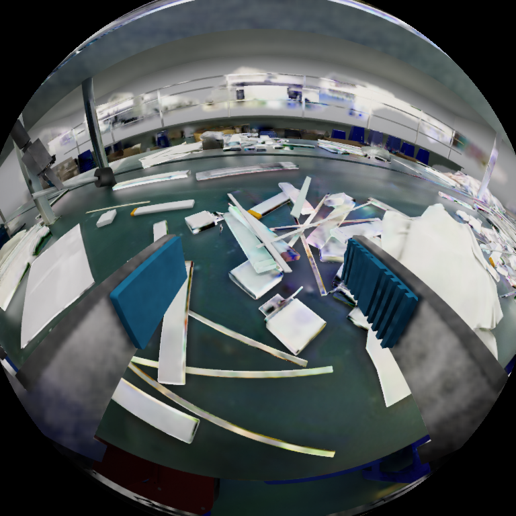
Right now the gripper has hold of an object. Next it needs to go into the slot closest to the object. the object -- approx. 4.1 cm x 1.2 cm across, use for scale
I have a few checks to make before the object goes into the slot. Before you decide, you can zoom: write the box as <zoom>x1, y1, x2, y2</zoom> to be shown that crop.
<zoom>40, 120, 140, 220</zoom>
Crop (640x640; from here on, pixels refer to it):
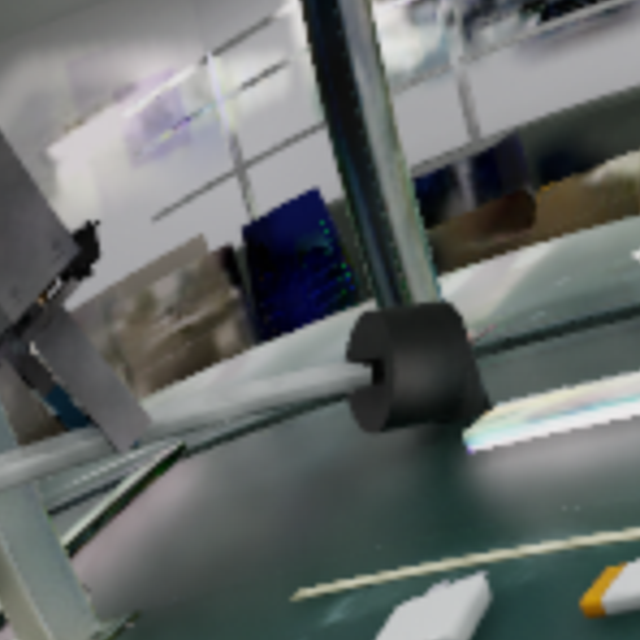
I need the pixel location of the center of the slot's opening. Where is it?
(368, 372)
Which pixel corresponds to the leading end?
(355, 374)
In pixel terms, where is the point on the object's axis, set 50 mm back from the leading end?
(281, 391)
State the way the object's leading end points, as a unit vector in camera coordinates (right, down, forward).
[0.26, -0.42, 0.87]
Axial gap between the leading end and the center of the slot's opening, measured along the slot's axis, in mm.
Can't tell exactly at this size: about 0 to 66 mm. A closer look would help.
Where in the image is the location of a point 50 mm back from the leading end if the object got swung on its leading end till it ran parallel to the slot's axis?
(279, 389)
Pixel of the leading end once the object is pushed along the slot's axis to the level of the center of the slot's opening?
(366, 372)
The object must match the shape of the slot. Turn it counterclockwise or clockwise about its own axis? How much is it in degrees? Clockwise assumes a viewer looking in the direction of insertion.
Unclear from this view: probably between 6.0° clockwise and 22.0° counterclockwise. A closer look or another angle would help.
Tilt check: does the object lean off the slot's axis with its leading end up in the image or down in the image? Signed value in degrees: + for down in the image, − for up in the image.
-1.4
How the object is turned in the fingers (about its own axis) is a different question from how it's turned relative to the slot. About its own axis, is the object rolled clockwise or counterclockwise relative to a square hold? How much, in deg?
Unclear from this view: probably between 31.0° clockwise and 2.0° clockwise. A closer look or another angle would help.
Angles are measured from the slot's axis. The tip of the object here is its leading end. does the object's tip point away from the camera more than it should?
yes
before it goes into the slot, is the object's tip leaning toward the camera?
no
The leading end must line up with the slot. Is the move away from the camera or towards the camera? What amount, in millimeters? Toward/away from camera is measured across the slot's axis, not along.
Hard to tell from this view: probably between 13.0 mm towards and 12.0 mm away. I'd look again from closer, or from another side.
